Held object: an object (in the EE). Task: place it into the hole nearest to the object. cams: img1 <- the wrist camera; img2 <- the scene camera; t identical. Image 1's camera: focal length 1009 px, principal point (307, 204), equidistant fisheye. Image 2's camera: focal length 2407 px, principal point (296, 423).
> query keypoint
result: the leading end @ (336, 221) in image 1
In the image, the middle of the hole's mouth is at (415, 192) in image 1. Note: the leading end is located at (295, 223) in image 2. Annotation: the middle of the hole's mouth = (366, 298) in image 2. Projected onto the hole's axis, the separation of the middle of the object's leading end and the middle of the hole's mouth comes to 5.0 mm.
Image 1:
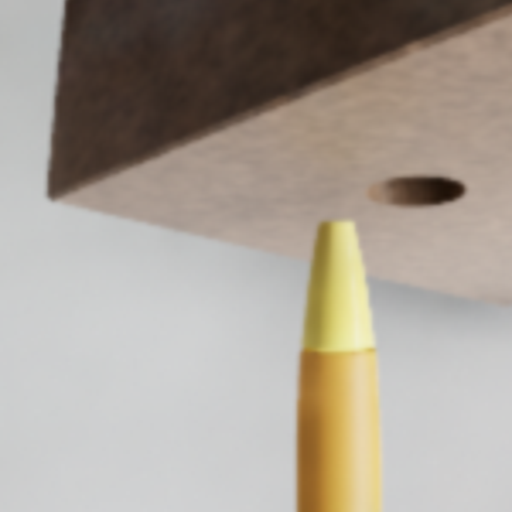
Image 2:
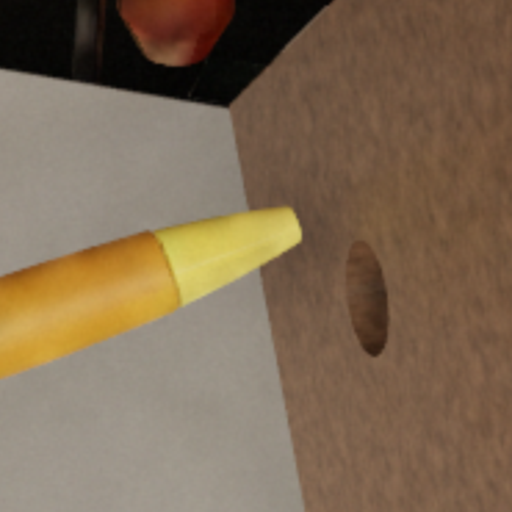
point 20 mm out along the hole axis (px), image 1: (420, 347)
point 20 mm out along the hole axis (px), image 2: (193, 323)
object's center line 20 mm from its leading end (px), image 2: (126, 283)
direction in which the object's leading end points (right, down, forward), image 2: [0.93, -0.34, 0.16]
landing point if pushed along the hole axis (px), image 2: (337, 217)
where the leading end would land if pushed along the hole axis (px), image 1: (335, 182)

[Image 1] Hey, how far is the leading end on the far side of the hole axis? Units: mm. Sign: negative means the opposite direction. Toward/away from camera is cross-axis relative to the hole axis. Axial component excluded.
-4.6

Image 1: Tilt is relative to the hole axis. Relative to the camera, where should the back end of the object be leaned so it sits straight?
Toward the camera

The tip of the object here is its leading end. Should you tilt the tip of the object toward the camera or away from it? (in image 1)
away

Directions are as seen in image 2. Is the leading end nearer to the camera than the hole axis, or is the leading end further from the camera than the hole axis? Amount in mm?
5.9 mm further

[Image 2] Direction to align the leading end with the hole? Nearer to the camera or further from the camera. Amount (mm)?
5.9 mm nearer
